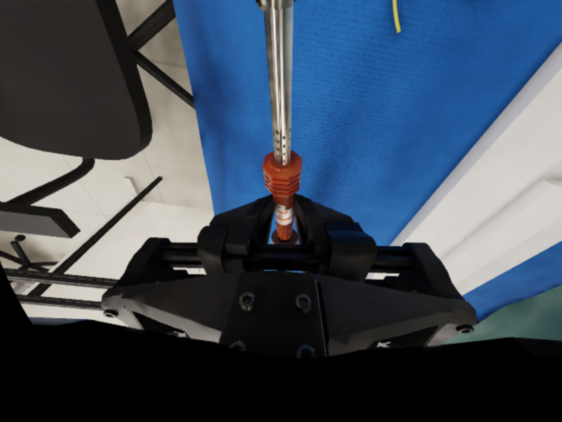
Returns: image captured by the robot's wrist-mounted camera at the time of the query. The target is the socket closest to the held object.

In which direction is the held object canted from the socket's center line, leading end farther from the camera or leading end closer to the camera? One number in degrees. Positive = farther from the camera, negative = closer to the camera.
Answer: 17

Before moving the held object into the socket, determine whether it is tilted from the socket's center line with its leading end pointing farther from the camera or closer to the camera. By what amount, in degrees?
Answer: farther, 17°
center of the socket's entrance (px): [284, 236]
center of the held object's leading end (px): [284, 233]
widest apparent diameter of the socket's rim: 16 px
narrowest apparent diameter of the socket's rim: 12 px
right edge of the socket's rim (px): [292, 236]
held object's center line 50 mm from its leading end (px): [284, 211]
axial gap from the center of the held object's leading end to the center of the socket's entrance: 4 mm
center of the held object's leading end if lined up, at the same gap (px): [284, 234]
